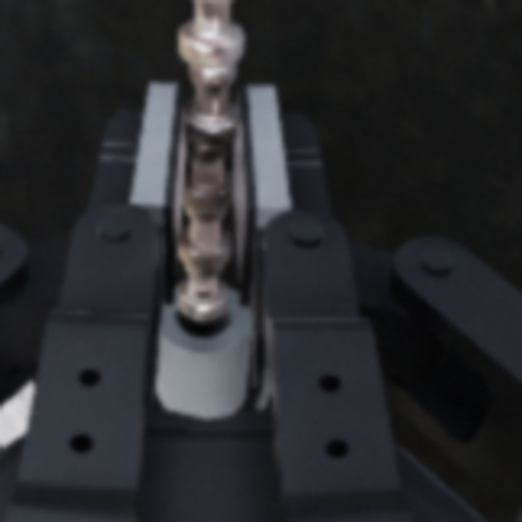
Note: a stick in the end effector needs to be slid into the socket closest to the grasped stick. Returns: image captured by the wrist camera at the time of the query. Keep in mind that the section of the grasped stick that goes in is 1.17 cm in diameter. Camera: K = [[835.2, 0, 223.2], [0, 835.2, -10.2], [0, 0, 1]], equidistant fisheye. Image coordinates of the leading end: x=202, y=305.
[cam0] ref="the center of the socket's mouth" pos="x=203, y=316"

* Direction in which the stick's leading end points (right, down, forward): [-0.04, 0.90, 0.43]
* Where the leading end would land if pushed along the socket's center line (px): x=202, y=310
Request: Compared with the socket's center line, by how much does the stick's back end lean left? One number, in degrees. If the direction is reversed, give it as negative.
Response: 0
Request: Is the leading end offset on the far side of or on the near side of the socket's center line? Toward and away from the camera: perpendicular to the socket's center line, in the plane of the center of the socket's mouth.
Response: Far side
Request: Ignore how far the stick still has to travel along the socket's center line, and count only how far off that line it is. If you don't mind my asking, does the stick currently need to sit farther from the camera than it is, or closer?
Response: closer
